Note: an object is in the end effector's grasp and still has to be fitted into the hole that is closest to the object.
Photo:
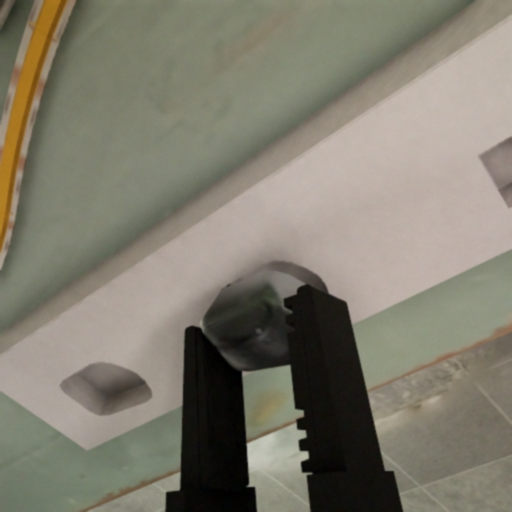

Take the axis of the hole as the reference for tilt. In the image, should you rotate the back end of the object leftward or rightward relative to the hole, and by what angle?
Rightward, 13°
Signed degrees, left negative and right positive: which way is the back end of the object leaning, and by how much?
-13°
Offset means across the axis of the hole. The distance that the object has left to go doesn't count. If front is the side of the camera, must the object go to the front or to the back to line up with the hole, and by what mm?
To the back, 3.6 mm.
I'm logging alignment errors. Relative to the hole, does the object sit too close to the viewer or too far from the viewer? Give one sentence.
It sits too close to the viewer.
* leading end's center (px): (275, 304)
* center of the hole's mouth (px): (276, 299)
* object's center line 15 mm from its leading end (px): (257, 343)
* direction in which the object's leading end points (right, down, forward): [0.31, -0.54, 0.78]
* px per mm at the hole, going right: 3.7
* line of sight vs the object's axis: 42°
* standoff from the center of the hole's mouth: 6.4 mm
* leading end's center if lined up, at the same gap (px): (274, 314)
